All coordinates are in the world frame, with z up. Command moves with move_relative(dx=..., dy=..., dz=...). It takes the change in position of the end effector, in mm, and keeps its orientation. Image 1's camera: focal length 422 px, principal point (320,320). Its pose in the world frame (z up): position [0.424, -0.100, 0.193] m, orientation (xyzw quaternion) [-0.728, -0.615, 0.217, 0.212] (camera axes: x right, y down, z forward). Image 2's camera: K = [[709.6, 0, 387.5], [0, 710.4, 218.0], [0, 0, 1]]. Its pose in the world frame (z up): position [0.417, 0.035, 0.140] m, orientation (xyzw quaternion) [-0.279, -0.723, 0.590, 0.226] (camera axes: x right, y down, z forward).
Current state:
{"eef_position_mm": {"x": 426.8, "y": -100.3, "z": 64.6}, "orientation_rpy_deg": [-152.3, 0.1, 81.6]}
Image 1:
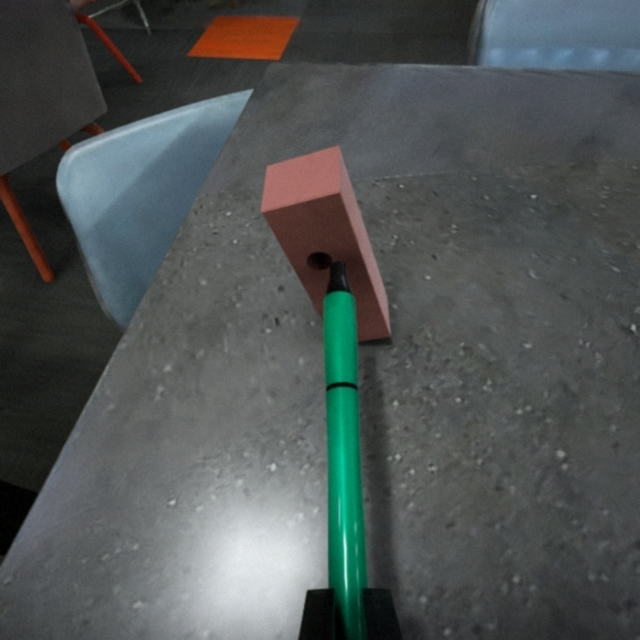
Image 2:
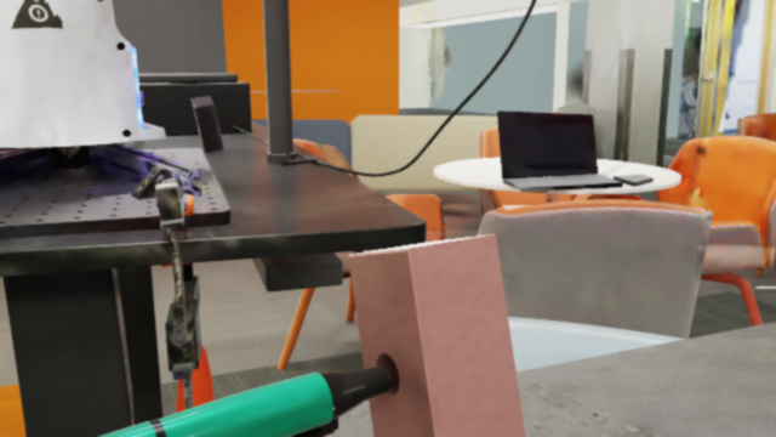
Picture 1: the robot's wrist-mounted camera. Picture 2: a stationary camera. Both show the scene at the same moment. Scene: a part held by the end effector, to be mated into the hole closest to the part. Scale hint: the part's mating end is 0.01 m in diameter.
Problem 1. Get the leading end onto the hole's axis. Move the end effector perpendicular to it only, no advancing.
move_relative(dx=-1.2, dy=-7.5, dz=-3.2)

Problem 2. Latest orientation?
[-152.3, 0.1, 81.6]

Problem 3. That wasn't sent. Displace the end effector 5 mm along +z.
move_relative(dx=0.0, dy=0.0, dz=5.0)
